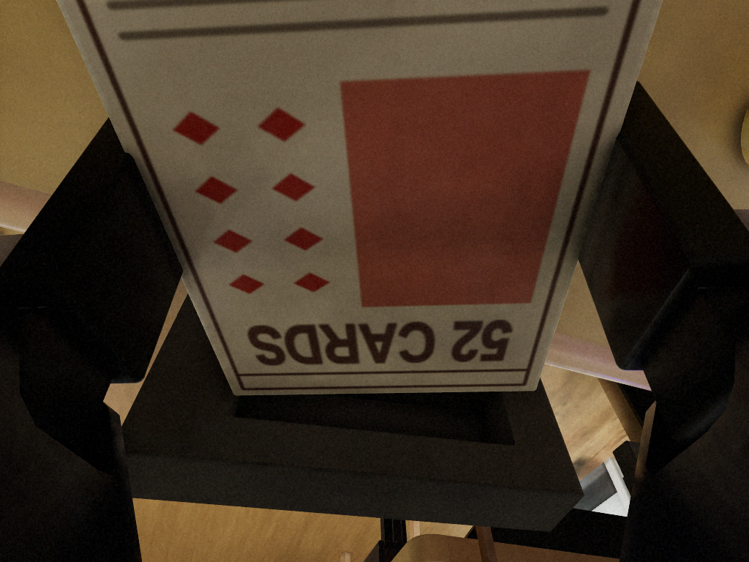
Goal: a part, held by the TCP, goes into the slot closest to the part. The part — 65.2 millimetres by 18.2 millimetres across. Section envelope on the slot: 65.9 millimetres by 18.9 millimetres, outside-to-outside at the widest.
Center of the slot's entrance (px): (375, 396)
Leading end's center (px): (382, 360)
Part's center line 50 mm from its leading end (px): (370, 160)
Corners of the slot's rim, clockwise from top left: (243, 350), (498, 381), (516, 446), (223, 415)
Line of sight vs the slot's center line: 39.1 degrees
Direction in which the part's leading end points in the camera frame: [0.05, 0.74, 0.67]
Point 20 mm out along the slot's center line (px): (392, 337)
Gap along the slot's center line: 9.9 mm
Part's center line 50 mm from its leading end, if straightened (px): (442, 154)
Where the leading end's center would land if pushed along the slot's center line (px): (374, 388)
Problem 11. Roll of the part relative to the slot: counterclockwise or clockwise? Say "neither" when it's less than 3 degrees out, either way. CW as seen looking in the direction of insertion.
neither
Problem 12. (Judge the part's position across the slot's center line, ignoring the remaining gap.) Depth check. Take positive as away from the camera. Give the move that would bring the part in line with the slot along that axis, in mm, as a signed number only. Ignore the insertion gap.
-2.4
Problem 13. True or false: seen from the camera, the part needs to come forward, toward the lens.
True
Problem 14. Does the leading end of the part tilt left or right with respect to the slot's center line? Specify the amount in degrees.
Right, 12.0 degrees
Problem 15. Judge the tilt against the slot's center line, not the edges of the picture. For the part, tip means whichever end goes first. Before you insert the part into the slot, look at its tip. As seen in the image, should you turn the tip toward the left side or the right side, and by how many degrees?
The left side, 12.0 degrees
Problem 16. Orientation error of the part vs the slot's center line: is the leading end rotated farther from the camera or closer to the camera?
Farther
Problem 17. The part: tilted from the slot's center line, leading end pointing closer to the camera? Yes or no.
No
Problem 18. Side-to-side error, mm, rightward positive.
-0.7 mm
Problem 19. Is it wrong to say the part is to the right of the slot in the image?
Yes
